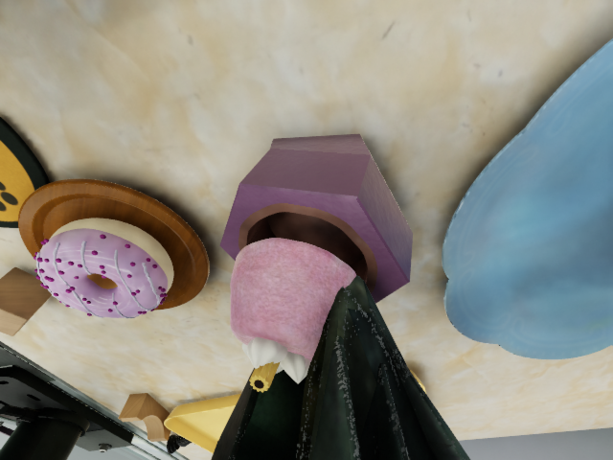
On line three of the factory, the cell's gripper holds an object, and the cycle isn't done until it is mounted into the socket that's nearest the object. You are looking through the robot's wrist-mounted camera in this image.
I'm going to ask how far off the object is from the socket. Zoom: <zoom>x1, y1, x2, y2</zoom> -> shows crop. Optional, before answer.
<zoom>160, 110, 490, 440</zoom>
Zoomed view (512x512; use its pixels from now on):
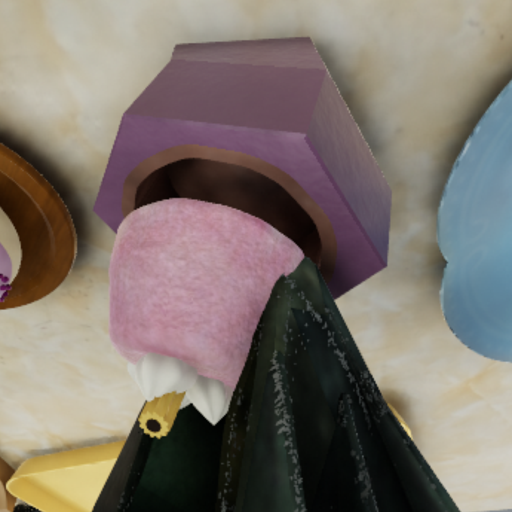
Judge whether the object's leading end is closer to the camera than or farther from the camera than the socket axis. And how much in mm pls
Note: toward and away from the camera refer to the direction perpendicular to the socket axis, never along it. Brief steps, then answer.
Leading end at [215, 252], socket at [223, 236]
Gap along the axis ≈ 8.7 mm
Pushed straight in, it lands at [225, 230]
Its miss has a component of 6.5 px closer to the camera
Scale that way ≈ 2.02 px/mm
Offset = 6.5 / 2.02 = 3.2 mm
=> 3.2 mm closer
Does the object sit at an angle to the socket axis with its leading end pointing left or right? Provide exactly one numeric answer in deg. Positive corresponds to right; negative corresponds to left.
-7
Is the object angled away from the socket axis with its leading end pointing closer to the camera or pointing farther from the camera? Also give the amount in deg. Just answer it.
8 degrees closer
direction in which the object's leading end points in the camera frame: [0.23, -0.78, 0.57]
